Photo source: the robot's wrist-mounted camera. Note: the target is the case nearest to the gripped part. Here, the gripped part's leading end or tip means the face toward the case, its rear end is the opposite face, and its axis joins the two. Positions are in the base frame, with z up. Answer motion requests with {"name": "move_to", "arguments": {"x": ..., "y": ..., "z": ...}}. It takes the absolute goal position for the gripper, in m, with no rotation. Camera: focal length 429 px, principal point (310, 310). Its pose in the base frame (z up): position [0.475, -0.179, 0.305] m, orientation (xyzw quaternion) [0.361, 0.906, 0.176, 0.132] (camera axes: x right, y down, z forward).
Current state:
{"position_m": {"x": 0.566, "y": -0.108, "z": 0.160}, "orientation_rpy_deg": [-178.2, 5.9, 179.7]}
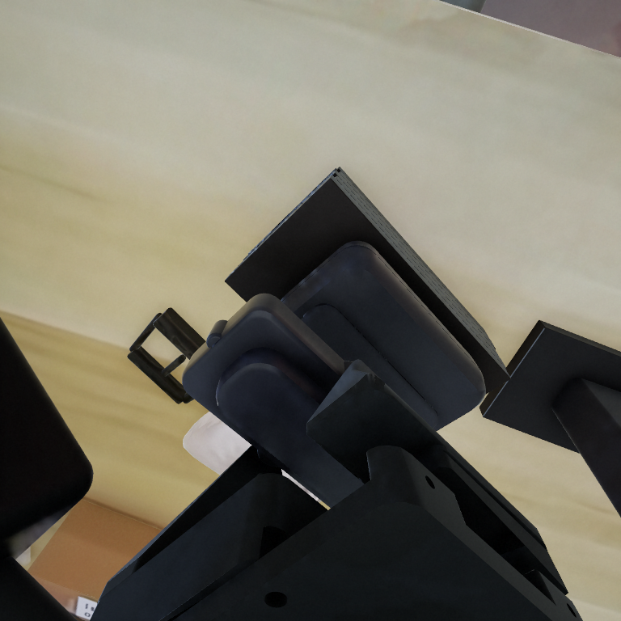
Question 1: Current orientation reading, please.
[-178.2, 5.9, 179.7]
